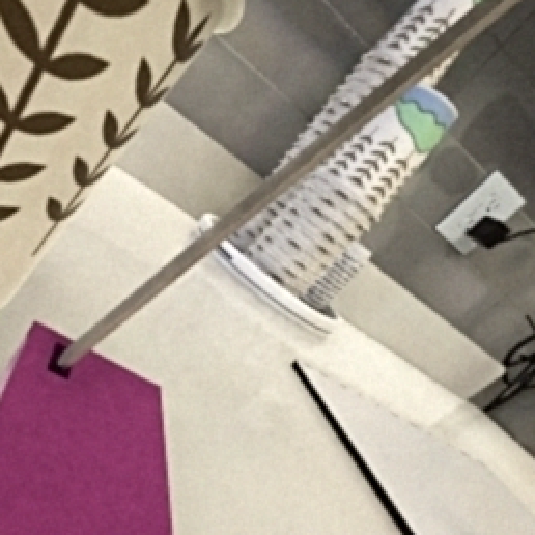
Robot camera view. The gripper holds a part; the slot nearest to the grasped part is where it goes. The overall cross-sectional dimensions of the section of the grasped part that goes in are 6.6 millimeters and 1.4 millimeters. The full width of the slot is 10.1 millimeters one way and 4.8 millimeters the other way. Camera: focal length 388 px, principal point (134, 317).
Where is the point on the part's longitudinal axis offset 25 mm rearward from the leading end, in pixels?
(154, 285)

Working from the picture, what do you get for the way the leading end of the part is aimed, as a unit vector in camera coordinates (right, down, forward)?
[-0.74, 0.60, 0.32]

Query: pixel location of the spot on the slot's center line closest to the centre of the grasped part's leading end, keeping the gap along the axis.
(64, 355)

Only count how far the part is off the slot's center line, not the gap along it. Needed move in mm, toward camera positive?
-3.0 mm

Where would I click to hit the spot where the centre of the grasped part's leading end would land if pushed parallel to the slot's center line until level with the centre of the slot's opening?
(57, 367)

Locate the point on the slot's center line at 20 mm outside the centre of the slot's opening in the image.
(112, 287)

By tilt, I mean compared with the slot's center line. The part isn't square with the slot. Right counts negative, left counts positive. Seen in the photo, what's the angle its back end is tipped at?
-13°

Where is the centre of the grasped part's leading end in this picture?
(60, 363)

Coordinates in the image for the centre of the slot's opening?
(61, 359)

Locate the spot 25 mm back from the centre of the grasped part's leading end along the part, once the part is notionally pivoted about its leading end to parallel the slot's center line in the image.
(128, 266)

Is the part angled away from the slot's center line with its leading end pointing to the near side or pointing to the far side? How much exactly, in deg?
near side, 4 deg

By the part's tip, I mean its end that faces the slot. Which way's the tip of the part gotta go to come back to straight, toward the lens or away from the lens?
Away
